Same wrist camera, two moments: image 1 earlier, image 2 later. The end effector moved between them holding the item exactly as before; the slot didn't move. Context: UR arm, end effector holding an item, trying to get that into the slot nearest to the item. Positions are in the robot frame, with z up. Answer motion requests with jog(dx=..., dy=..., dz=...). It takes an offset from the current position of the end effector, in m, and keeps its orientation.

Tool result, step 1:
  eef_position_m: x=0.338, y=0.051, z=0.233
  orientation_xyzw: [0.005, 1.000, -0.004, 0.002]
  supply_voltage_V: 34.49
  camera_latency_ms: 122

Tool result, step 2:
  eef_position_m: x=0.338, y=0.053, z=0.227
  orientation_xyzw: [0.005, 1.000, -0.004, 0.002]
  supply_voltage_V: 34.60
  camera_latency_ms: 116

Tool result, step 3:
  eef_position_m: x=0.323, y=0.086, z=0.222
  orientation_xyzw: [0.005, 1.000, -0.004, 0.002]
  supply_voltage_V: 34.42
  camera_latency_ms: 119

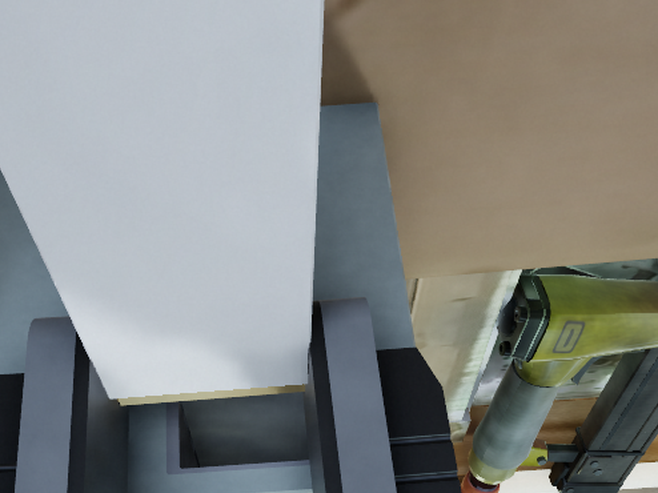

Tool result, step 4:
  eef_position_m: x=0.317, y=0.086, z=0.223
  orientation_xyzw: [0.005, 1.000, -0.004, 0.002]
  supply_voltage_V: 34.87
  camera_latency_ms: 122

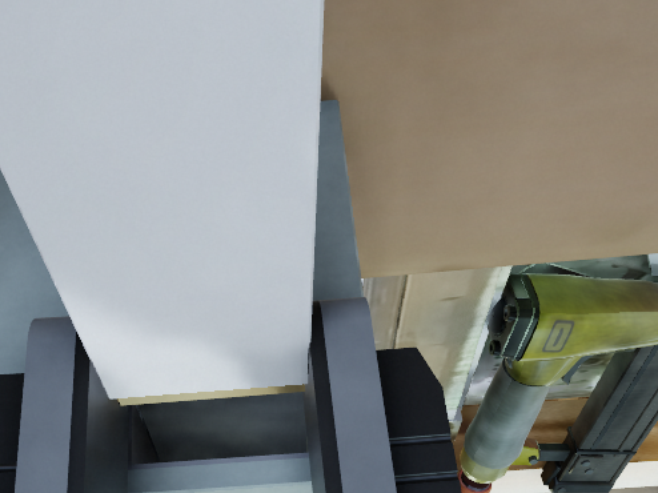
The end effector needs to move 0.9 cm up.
jog(dx=0.000, dy=0.000, dz=0.009)
